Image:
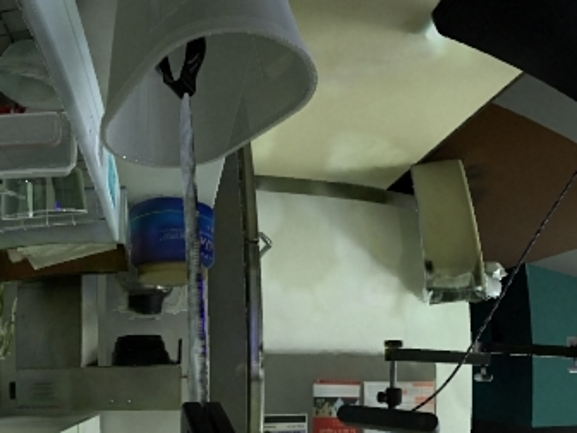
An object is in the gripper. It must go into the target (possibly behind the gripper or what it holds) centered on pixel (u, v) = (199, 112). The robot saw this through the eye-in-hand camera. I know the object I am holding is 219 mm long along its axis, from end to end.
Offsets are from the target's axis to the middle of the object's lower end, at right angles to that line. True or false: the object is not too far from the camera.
True

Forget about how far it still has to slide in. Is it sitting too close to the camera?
Yes

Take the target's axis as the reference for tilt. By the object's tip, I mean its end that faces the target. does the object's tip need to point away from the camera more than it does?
no

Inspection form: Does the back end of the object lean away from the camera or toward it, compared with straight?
The back end leans 13° toward the camera.

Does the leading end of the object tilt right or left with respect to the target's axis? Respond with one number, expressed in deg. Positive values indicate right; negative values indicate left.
-1

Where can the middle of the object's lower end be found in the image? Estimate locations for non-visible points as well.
(184,95)

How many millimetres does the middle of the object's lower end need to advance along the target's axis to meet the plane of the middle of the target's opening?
0.8 mm

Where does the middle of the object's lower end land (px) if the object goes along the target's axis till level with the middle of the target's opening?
(184,94)
